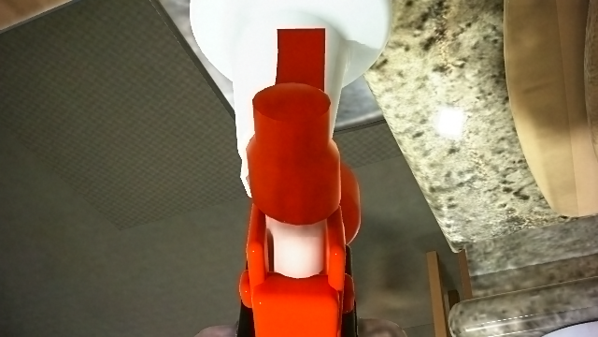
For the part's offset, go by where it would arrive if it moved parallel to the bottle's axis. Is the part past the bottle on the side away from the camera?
No
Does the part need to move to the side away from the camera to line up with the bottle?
Yes
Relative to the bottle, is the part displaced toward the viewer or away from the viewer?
Toward the viewer
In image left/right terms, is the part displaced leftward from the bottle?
No
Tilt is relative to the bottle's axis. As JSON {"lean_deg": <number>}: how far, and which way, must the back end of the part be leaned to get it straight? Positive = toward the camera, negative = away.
{"lean_deg": -13}
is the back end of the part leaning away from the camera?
no
